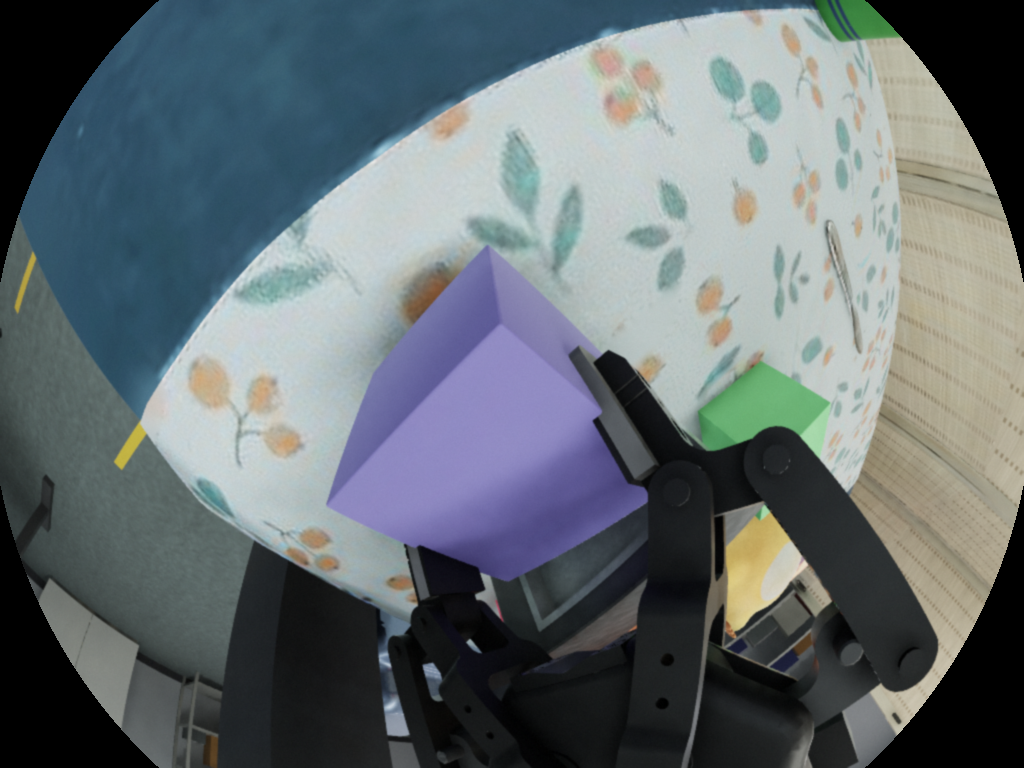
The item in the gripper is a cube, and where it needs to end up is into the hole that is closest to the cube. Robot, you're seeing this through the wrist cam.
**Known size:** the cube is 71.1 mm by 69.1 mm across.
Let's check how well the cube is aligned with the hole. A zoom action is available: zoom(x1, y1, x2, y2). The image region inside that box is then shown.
zoom(240, 198, 810, 768)
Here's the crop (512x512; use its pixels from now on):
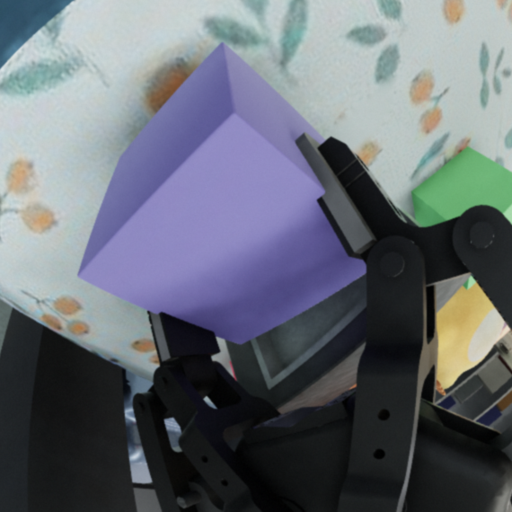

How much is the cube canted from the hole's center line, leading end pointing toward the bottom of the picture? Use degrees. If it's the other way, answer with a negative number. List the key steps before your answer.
Leading end at (291, 240)
50 mm back along its center line: (200, 178)
If it were straight, that would be at (190, 195)
The difference has a component of 19.1 px toward the top of the picture
At about 2.84 px/mm, that's 19.1 / 2.84 = 6.7 mm
Its back end leans asin(6.7 / 50) = 8° that way, so its leading end points toward the bottom of the picture
Answer: 8

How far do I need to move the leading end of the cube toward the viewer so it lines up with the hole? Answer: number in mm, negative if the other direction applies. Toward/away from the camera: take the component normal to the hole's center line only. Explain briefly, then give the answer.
Leading end at (291, 240), hole at (295, 271)
Gap along the axis ≈ 10.6 mm
Pushed straight in, it lands at (307, 247)
Its miss has a component of 2.9 px toward the viewer
Scale that way ≈ 1.52 px/mm
Offset = 2.9 / 1.52 = 1.9 mm
Answer: -1.9

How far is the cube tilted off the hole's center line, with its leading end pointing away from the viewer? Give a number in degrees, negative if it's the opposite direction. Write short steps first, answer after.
Leading end at (291, 240)
50 mm back along its center line: (200, 178)
If it were straight, that would be at (190, 195)
The difference has a component of 1.4 px toward the viewer
At about 1.06 px/mm, that's 1.4 / 1.06 = 1.3 mm
Its back end leans asin(1.3 / 50) = 1° that way, so its leading end points away from the viewer
Answer: 1

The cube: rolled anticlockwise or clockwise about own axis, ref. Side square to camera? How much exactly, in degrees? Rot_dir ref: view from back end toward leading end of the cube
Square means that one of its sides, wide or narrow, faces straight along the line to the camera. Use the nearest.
clockwise, 29°

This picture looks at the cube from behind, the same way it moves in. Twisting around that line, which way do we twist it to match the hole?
Counterclockwise.
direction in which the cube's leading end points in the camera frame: [0.71, 0.55, 0.45]
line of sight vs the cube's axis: 49°
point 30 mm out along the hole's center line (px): (242, 252)
